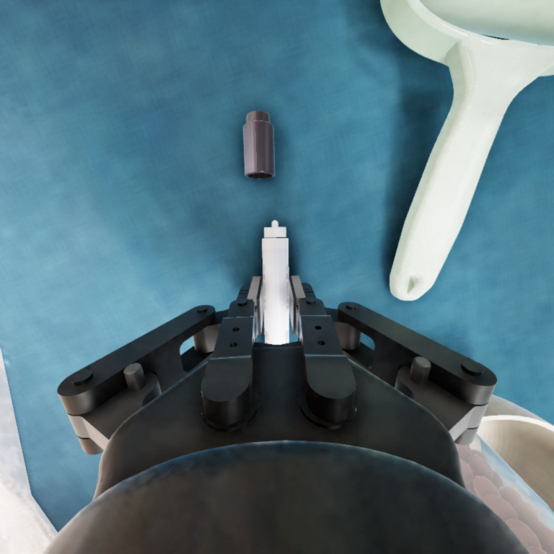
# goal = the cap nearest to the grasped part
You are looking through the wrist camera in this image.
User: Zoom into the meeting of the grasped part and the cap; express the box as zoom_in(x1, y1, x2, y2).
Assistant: zoom_in(220, 150, 370, 300)
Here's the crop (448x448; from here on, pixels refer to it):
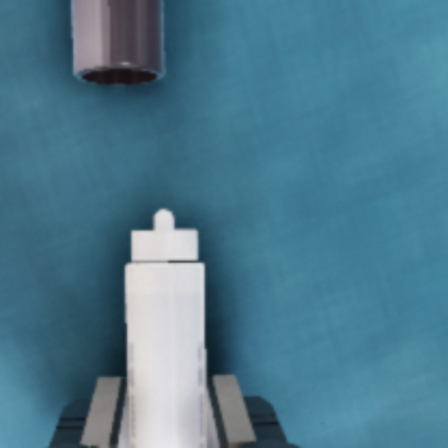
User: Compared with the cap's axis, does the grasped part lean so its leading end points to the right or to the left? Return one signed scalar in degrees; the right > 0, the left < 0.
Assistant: 0.1
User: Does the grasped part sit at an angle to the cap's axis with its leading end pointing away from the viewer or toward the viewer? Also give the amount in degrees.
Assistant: 2.3° away
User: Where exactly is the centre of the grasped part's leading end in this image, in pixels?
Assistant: (163, 209)
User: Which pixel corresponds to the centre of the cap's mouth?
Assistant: (119, 77)
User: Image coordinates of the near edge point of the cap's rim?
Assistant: (118, 68)
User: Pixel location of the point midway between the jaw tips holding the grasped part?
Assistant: (167, 429)
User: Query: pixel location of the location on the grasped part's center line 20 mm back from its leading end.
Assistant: (165, 305)
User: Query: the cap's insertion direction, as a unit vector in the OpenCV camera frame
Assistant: [-0.02, -0.98, -0.21]
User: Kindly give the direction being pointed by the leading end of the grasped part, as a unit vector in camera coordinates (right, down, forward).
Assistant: [-0.02, -0.98, -0.17]
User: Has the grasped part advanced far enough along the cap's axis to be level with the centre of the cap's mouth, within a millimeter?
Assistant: no
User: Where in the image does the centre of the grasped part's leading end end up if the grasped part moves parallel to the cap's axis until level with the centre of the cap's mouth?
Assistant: (161, 78)
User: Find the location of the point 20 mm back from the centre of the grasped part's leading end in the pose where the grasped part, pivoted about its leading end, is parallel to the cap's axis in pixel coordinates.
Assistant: (165, 304)
